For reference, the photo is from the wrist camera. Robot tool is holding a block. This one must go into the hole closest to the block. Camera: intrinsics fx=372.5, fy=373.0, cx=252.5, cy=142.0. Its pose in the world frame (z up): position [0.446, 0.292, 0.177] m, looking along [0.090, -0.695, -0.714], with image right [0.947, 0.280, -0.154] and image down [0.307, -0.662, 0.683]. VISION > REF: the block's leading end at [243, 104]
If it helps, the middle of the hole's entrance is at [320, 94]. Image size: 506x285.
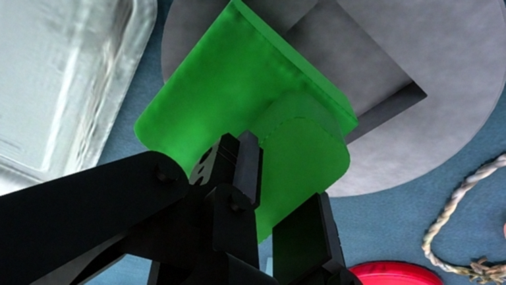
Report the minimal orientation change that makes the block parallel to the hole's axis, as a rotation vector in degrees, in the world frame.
[16, -1, 0]
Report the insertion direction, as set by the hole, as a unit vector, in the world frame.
[0.00, 0.00, -1.00]
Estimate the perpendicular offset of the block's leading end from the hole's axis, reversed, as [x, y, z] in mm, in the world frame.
[33.4, 5.7, 0.0]
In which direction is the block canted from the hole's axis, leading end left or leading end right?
left
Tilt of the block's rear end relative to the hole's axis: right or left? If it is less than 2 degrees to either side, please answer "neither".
right
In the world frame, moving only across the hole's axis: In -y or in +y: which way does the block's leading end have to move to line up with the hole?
+y
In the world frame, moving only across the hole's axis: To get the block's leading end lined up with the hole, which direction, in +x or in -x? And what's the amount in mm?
+x, 33.4 mm
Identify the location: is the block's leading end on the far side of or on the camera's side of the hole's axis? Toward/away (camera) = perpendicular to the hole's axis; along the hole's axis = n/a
camera's side
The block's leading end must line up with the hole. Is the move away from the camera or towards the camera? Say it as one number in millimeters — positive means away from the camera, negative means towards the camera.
1.7
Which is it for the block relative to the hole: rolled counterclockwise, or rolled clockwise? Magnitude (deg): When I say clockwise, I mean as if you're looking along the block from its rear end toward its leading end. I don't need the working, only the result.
counterclockwise, 1 degree
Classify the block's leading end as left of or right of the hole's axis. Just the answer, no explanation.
left
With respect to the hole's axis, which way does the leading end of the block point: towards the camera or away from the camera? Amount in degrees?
away, 15 degrees
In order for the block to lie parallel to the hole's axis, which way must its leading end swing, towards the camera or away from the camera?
towards
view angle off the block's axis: 23 degrees
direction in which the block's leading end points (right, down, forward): [0.05, -0.48, 0.87]
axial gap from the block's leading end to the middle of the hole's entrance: 18.2 mm
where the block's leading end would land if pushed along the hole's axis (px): [250, 80]
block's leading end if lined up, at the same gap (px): [319, 118]
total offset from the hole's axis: 33.9 mm
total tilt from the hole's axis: 16 degrees
